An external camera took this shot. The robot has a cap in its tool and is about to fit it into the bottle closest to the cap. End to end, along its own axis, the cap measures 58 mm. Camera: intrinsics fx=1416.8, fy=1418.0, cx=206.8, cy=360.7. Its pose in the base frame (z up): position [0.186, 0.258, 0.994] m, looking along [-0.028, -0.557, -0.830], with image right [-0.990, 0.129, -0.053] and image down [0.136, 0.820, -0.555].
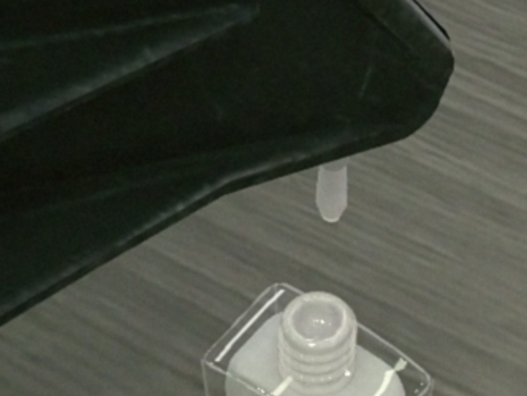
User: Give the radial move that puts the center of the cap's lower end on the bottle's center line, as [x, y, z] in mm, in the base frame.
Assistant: [2.4, 4.1, 0.0]
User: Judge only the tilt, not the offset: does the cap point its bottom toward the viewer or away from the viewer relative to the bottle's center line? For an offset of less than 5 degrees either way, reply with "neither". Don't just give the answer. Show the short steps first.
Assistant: Bottom at (330, 216)
10 mm back along its center line: (332, 168)
If it were straight, that would be at (332, 168)
The difference has a component of 0.5 px toward the viewer
At about 5.68 px/mm, that's 0.5 / 5.68 = 0.1 mm
Its tail end leans asin(0.1 / 10) = 1° that way, so its bottom points away from the viewer
Answer: neither
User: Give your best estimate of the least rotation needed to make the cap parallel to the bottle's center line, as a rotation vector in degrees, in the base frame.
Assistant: [1, 0, 0]
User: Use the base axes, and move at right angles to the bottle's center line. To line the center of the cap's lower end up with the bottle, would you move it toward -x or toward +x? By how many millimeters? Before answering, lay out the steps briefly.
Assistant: Move to the right ≈ -1.5 mm, along [-0.98, 0.19, 0.00]
Move away from the viewer ≈ -4.4 mm, along [-0.19, -0.98, 0.00]
x: -1.5 × -0.98 + -4.4 × -0.19 = 2.3 mm
Answer: 2.3 mm +x
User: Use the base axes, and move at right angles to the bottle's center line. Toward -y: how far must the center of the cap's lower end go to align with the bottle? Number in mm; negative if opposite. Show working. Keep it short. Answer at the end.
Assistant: Move to the right ≈ -1.5 mm, along [-0.98, 0.19, 0.00]
Move away from the viewer ≈ -4.4 mm, along [-0.19, -0.98, 0.00]
y: -1.5 × 0.19 + -4.4 × -0.98 = 4.0 mm
Answer: -4.0
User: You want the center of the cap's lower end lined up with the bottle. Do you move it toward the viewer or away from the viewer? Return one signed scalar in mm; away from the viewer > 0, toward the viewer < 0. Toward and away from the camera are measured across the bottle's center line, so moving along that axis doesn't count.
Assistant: -4.4
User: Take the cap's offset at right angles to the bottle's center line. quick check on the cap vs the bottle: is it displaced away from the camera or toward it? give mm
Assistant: away from the camera, 4.4 mm
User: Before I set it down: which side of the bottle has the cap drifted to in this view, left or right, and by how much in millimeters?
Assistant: Right, 1.5 millimeters
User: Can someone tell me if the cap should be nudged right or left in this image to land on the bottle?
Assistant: It should be nudged left.
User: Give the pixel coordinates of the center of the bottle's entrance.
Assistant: (317, 318)
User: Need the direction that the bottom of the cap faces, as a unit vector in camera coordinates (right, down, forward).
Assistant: [0.04, 0.55, 0.84]
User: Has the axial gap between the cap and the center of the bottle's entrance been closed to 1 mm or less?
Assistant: No
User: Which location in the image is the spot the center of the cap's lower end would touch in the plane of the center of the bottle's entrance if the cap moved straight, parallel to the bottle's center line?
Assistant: (328, 294)
